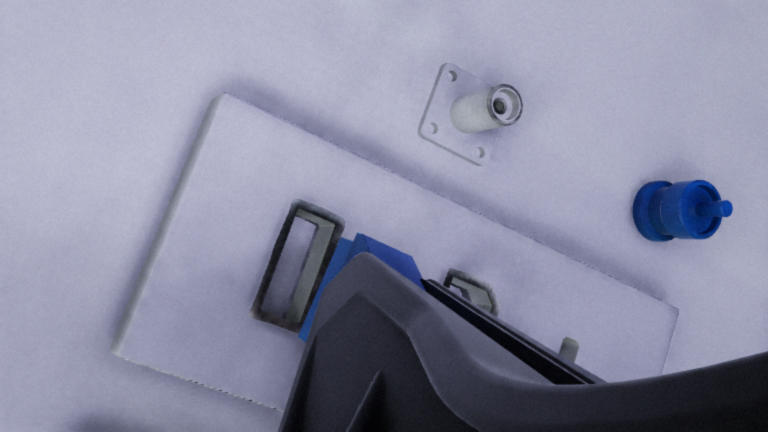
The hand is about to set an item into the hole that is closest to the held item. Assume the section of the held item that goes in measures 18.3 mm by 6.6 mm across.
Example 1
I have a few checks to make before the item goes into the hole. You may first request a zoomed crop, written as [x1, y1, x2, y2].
[170, 142, 460, 432]
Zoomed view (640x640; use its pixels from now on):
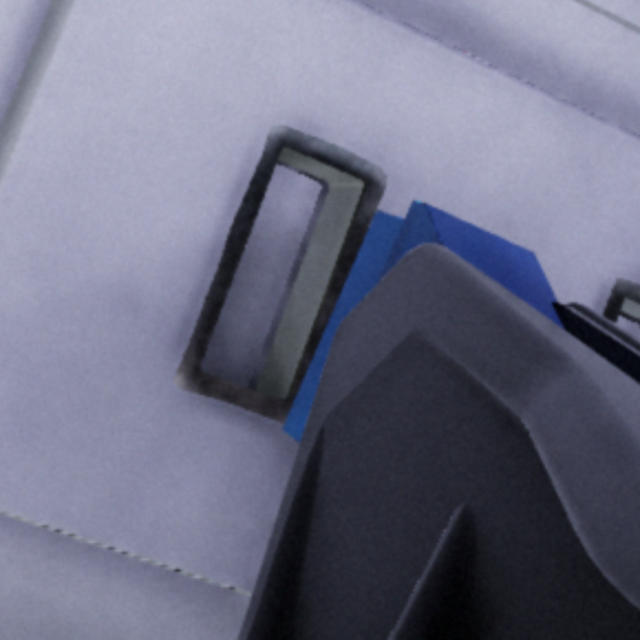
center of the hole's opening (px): [285, 273]
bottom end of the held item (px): [366, 334]
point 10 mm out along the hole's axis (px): [330, 276]
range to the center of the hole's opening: 16.6 cm

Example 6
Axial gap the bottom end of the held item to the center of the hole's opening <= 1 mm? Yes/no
no
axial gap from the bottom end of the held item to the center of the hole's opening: 1.56 cm
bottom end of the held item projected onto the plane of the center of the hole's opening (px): [293, 325]

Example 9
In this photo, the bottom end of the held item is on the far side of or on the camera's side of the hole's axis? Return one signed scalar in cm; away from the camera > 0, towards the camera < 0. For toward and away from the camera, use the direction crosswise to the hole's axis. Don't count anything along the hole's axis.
+0.12

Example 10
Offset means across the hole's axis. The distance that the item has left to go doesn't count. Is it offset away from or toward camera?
Away

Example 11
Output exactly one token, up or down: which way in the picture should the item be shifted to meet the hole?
up

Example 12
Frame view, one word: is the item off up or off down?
down

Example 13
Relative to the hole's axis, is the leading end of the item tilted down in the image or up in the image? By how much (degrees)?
up, 7°

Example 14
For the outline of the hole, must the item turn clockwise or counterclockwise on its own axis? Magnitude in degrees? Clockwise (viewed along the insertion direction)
counterclockwise, 1°

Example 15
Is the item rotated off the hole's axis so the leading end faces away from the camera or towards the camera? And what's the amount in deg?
away, 3°
